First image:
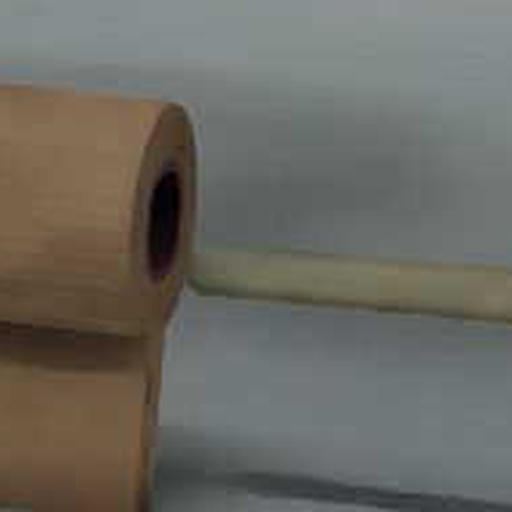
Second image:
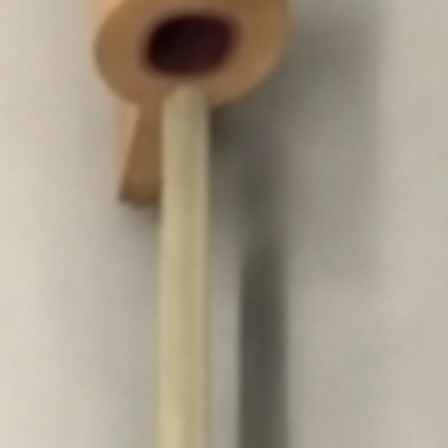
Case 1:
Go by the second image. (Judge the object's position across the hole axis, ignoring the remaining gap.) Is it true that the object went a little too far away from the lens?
Yes
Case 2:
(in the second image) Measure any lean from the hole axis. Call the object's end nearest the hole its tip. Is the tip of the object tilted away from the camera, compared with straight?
Yes
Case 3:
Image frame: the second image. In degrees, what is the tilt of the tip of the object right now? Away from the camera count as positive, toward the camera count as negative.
+2°
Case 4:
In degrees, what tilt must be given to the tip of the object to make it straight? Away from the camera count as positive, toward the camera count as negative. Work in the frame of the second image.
-2°
